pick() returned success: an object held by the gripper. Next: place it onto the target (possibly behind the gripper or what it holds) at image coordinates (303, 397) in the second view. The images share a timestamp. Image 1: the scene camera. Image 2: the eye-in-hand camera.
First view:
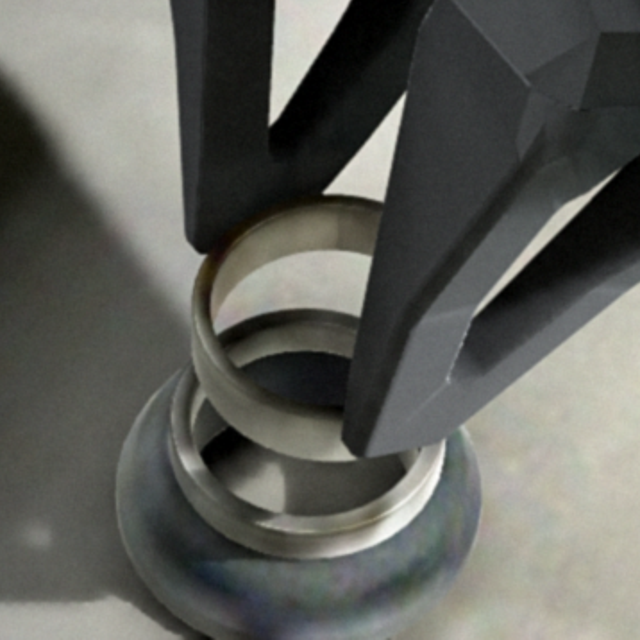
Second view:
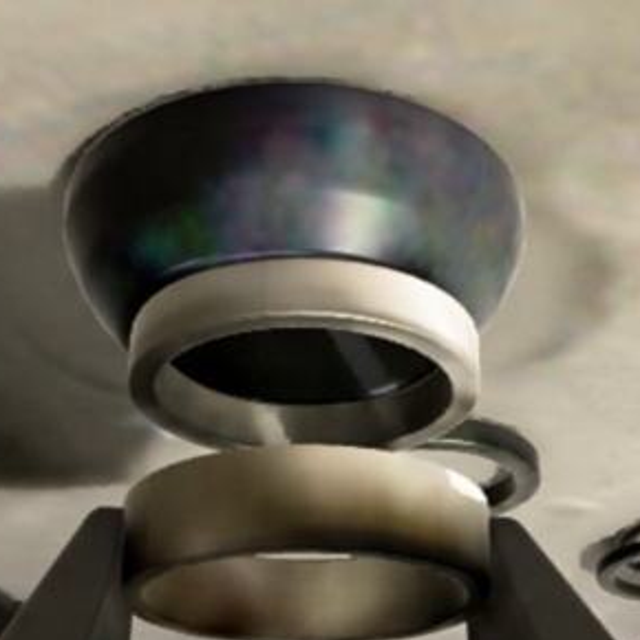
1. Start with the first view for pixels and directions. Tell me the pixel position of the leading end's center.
[330, 346]

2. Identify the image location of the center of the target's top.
[307, 417]

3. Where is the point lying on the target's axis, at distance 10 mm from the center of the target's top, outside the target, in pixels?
[310, 370]

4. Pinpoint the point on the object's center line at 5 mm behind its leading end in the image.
[331, 322]

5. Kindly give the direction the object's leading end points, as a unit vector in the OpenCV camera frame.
[-0.02, 0.59, 0.80]

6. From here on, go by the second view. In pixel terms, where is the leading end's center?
[305, 511]

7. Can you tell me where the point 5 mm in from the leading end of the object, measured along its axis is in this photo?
[305, 561]

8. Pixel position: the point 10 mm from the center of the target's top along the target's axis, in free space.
[302, 490]

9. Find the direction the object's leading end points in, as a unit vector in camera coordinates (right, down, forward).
[0.00, -0.92, 0.39]

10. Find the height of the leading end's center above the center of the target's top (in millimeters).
13.2 mm

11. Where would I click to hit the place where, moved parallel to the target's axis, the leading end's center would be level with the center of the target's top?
[307, 385]

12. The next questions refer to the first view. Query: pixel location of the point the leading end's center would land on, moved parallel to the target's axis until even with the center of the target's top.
[327, 408]

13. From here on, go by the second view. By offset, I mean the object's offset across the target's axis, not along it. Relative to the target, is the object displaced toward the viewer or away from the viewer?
Toward the viewer

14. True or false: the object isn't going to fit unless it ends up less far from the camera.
False

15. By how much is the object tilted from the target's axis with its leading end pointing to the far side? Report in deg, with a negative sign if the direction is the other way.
-1

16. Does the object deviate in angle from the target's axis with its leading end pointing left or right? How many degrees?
0 degrees

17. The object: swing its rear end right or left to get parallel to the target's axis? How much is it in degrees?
0 degrees
